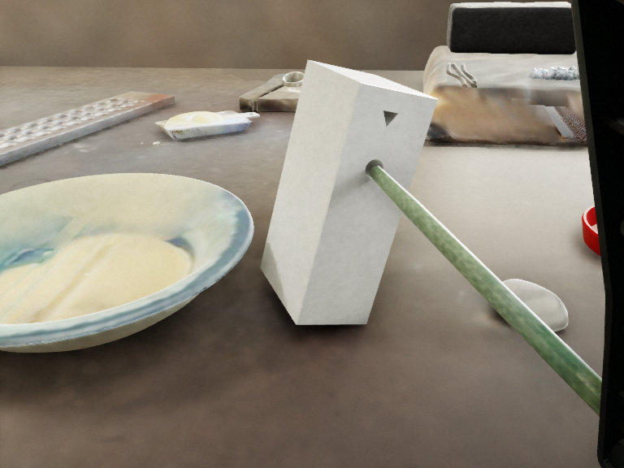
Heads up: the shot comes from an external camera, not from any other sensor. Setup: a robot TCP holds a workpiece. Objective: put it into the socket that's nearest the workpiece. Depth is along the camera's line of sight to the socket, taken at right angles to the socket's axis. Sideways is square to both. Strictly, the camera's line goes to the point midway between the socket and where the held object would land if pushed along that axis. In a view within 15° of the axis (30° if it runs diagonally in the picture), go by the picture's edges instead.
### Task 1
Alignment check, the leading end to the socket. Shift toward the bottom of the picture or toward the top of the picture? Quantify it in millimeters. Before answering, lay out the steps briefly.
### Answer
Leading end at (373, 170), socket at (374, 169)
Gap along the axis ≈ 0.3 mm
Pushed straight in, it lands at (373, 170)
Its miss has a component of 1.3 px toward the bottom of the picture
Scale that way ≈ 3.47 px/mm
Offset = 1.3 / 3.47 = 0.4 mm
Answer: 0.4 mm up
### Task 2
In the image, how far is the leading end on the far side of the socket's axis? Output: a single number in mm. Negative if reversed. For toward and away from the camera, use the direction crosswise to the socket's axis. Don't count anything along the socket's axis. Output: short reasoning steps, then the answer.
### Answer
Leading end at (373, 170), socket at (374, 169)
Gap along the axis ≈ 0.3 mm
Pushed straight in, it lands at (373, 170)
Its miss has a component of 0.1 px to the near side
Scale that way ≈ 2.83 px/mm
Offset = 0.1 / 2.83 = 0.0 mm
Answer: 0.0
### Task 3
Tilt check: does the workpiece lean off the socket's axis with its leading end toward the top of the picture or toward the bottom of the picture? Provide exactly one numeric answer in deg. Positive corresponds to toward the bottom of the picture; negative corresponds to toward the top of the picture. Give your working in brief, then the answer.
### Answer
Leading end at (373, 170)
50 mm back along its center line: (477, 274)
If it were straight, that would be at (480, 244)
The difference has a component of 26.7 px toward the bottom of the picture
At about 4.56 px/mm, that's 26.7 / 4.56 = 5.9 mm
Its back end leans asin(5.9 / 50) = 7° that way, so its leading end points toward the top of the picture
Answer: -7
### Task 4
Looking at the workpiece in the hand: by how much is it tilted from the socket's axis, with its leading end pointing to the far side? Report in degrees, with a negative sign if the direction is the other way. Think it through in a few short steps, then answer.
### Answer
Leading end at (373, 170)
50 mm back along its center line: (477, 274)
If it were straight, that would be at (480, 244)
The difference has a component of 18.2 px to the far side
At about 3.13 px/mm, that's 18.2 / 3.13 = 5.8 mm
Its back end leans asin(5.8 / 50) = 7° that way, so its leading end points to the near side
Answer: -7
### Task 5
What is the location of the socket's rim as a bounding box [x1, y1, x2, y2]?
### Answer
[365, 159, 383, 178]
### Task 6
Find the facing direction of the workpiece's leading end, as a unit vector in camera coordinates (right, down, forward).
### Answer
[-0.39, -0.55, 0.74]
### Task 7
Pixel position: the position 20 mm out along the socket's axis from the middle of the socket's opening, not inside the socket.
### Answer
(409, 193)
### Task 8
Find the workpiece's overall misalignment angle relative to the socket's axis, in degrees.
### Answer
9
